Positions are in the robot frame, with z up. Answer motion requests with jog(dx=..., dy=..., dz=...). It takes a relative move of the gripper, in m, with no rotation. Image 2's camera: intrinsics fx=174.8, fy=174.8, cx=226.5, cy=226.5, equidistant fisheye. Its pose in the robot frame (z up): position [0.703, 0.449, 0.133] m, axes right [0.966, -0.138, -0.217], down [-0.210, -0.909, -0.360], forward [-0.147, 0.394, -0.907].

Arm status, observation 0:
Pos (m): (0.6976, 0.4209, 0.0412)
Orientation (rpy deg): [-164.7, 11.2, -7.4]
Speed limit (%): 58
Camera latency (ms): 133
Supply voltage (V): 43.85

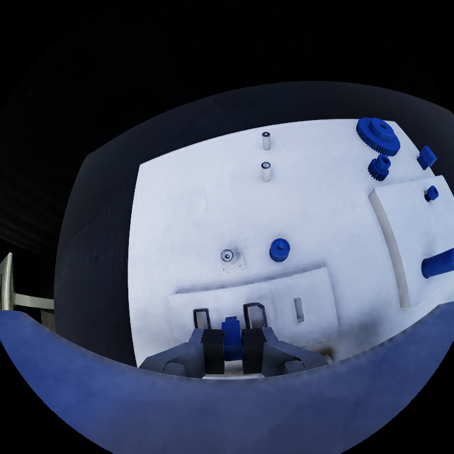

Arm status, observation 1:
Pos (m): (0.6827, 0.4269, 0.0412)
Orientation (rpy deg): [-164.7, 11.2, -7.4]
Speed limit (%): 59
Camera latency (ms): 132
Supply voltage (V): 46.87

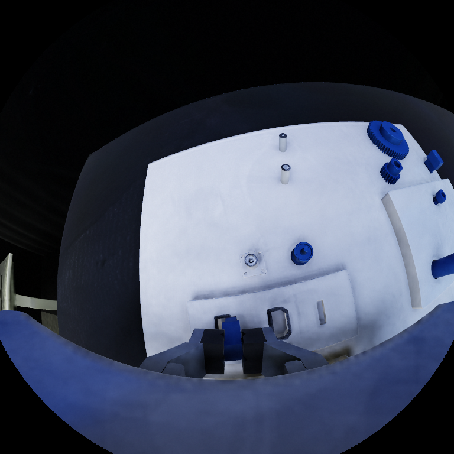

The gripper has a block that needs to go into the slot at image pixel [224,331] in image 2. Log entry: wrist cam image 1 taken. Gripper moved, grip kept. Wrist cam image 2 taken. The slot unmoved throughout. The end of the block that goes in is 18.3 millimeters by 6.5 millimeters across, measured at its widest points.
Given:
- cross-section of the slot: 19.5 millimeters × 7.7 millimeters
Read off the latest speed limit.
59%
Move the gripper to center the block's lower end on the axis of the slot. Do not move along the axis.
jog(dx=-0.0084, dy=-0.0027, dz=0.0000)
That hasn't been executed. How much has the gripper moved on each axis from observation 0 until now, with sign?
(-0.0149, 0.0060, 0.0000)
